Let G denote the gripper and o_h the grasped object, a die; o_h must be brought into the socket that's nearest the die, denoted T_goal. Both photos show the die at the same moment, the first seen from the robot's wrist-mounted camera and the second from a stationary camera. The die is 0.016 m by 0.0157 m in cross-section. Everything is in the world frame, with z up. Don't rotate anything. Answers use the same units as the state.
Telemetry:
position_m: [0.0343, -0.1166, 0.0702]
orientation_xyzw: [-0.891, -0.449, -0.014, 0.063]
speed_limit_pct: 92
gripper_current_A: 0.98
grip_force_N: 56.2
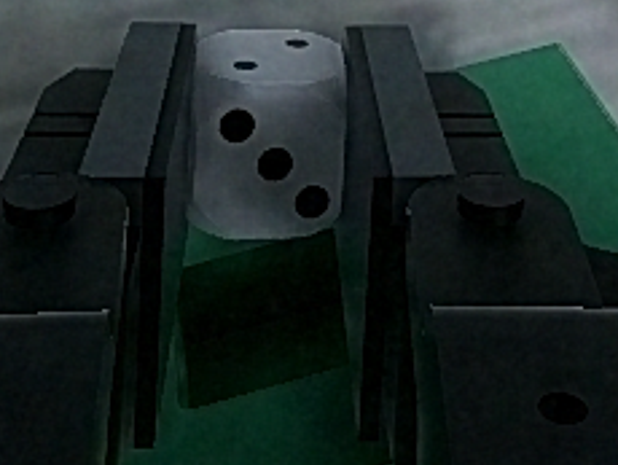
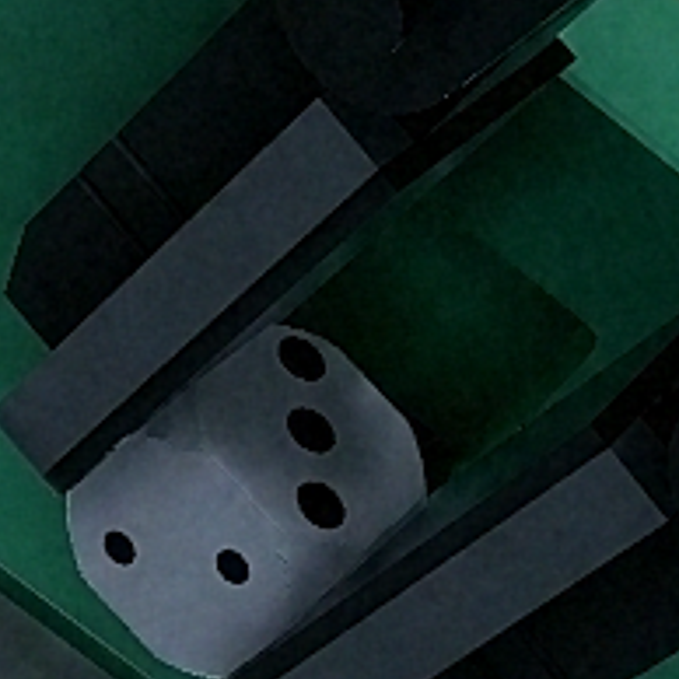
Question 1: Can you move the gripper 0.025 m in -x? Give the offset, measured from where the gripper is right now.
[-0.0250, 0.0000, 0.0000]
